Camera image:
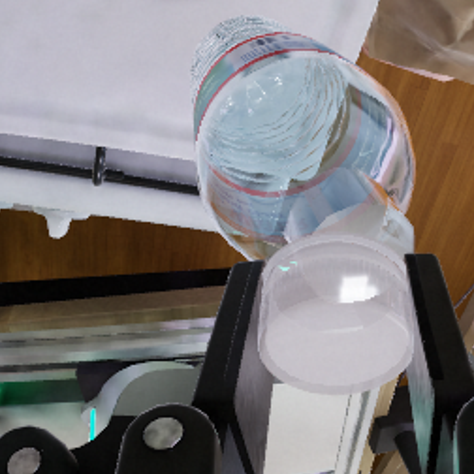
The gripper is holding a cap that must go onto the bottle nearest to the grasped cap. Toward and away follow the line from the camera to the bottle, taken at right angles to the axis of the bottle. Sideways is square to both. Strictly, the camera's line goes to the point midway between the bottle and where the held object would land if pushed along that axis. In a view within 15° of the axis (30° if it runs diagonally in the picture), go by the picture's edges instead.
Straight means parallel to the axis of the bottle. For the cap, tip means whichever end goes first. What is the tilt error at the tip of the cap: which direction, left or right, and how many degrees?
Right, 16°
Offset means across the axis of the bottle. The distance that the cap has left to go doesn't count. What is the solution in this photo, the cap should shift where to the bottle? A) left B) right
B
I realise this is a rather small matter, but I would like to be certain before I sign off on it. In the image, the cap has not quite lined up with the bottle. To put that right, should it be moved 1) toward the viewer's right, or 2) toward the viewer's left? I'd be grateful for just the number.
1
